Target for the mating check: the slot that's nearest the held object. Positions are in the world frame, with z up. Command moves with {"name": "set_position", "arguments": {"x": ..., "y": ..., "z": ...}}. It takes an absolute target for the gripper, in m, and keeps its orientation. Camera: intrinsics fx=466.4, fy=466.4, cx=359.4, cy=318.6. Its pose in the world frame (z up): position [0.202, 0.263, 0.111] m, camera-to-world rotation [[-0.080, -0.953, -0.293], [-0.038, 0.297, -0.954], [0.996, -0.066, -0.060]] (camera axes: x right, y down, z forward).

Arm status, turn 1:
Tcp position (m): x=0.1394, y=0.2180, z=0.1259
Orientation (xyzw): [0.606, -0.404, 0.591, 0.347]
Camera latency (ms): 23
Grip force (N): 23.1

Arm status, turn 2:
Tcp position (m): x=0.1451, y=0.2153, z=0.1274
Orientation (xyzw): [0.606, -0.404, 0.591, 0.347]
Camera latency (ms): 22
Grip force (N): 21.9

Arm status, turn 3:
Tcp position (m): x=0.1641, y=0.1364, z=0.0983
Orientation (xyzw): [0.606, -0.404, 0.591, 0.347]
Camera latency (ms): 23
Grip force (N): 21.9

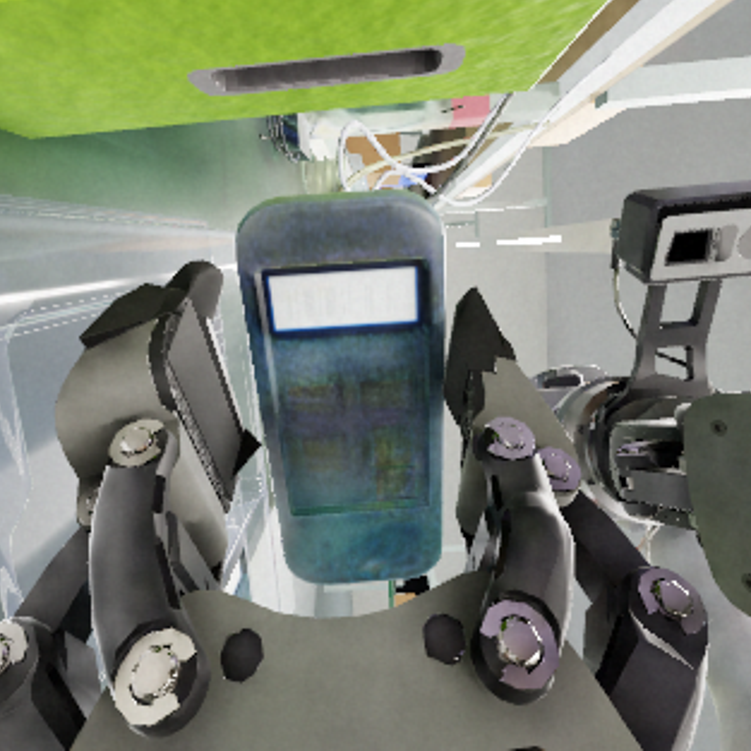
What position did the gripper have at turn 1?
x=0.1394, y=0.2180, z=0.1259
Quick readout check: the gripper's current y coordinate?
0.1364
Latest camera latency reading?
23 ms
